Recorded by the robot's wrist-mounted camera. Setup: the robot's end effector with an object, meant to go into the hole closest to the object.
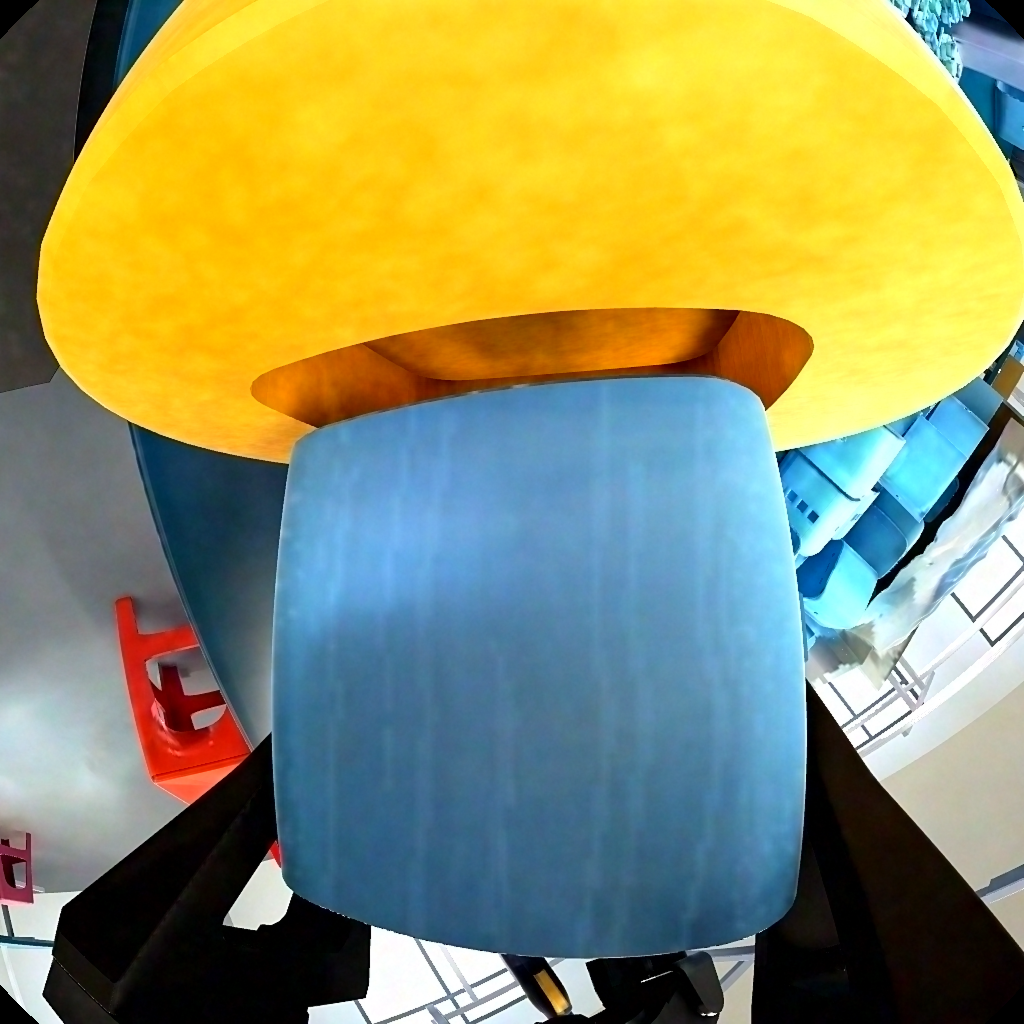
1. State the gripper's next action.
Tilt the object's tail end 14° away from the viewer, pivoting on its leading end. Shift the object 10 mm toward the viewer. Then slide it straight in.

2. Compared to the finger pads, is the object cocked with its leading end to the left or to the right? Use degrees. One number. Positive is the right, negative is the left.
0
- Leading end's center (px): x=541, y=488
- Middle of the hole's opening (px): x=542, y=417
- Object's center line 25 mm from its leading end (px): x=546, y=624
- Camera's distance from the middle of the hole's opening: 8.1 cm
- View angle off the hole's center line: 76°
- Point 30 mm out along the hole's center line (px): x=548, y=598
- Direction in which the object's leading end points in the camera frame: [-0.02, -0.95, 0.30]
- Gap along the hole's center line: 11 mm
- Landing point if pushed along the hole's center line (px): x=539, y=430
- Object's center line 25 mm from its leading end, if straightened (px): x=544, y=623
